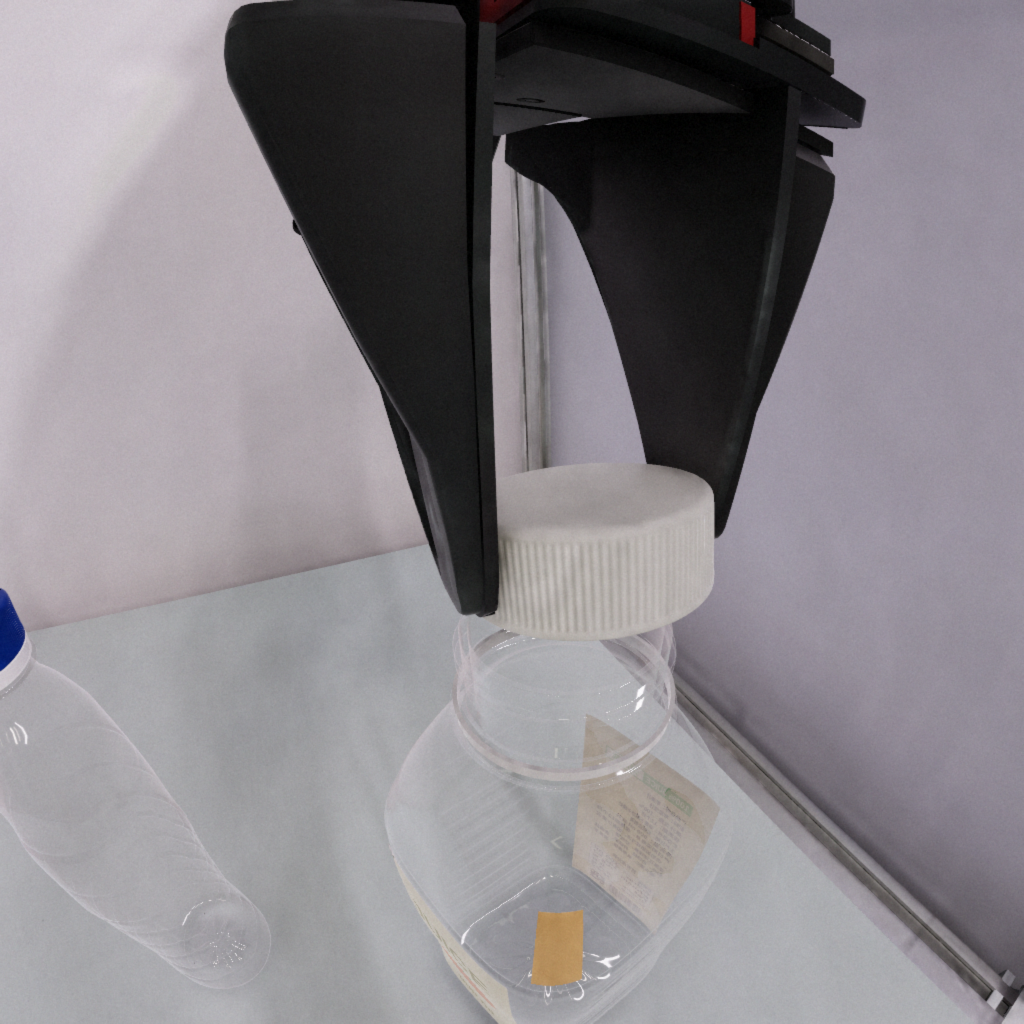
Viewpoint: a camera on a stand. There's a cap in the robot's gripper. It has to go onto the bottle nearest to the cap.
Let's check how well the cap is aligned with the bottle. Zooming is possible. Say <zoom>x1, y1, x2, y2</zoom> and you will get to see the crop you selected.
<zoom>320, 450, 790, 920</zoom>
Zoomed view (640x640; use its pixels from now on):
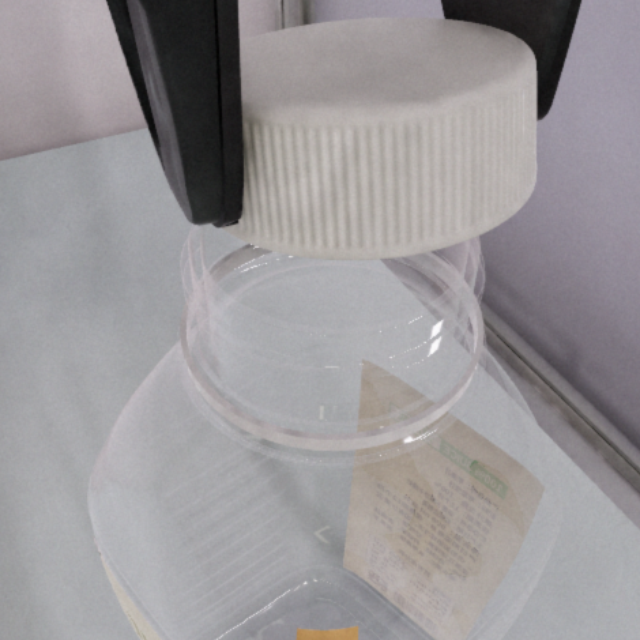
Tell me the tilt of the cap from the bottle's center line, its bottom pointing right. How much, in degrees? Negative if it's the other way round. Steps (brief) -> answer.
Bottom at (367, 172)
10 mm back along its center line: (363, 98)
If it were straight, that would be at (370, 102)
The difference has a component of 7.3 px left
At about 8.18 px/mm, that's 7.3 / 8.18 = 0.9 mm
Its rear end leans asin(0.9 / 10) = 5° that way, so its bottom points right
Final answer: 5
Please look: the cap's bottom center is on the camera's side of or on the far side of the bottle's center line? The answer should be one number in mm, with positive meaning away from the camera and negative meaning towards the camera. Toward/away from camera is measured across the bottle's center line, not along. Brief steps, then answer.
Bottom at (367, 172), bottle at (334, 230)
Gap along the axis ≈ 6.0 mm
Pushed straight on, it lands at (366, 210)
Its miss has a component of 20.9 px away from the camera
Scale that way ≈ 4.56 px/mm
Offset = 20.9 / 4.56 = 4.6 mm
Final answer: 4.6
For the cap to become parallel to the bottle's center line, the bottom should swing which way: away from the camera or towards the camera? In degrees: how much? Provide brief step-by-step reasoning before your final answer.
Bottom at (367, 172)
10 mm back along its center line: (363, 98)
If it were straight, that would be at (370, 102)
The difference has a component of 5.0 px away from the camera
At about 3.67 px/mm, that's 5.0 / 3.67 = 1.4 mm
Its rear end leans asin(1.4 / 10) = 8° that way, so its bottom points towards the camera
Final answer: away, 8°
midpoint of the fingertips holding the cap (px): (336, 109)
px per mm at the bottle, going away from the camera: 4.7
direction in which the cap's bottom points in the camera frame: [0.11, 0.95, 0.28]
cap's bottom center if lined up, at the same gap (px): (335, 192)
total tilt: 9°
